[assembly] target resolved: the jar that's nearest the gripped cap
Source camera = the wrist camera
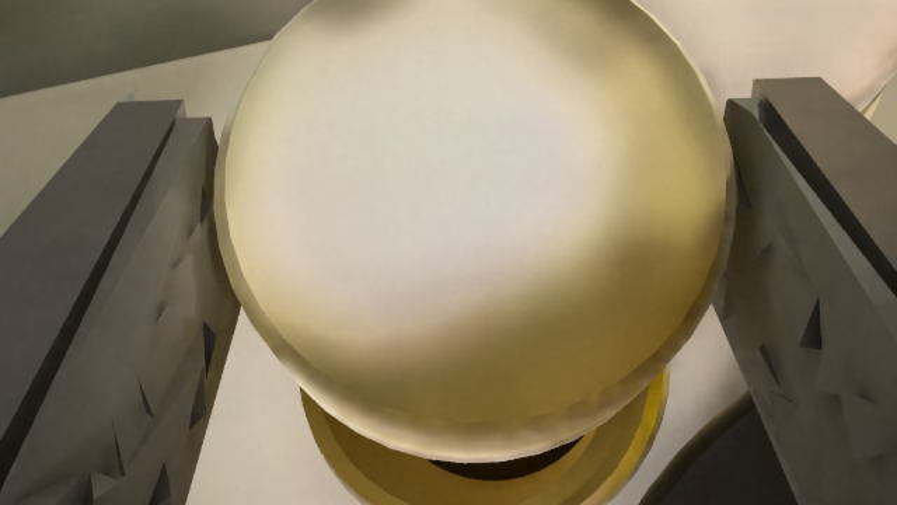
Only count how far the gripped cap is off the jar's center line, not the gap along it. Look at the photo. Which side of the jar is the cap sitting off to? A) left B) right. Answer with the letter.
B

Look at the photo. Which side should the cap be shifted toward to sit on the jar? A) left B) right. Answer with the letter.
A

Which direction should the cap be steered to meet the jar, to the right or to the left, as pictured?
It should be steered to the left.

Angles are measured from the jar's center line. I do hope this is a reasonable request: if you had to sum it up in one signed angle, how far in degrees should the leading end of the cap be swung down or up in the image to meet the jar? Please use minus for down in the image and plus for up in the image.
+9.0°

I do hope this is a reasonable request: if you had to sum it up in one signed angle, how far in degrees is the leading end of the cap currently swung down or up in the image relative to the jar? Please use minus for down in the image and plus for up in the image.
-9.0°

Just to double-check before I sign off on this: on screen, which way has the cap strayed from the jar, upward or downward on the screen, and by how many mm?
Upward, 8.7 mm

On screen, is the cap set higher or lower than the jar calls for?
higher

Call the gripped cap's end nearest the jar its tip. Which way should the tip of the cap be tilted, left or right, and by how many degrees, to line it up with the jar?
Right, 7.6 degrees
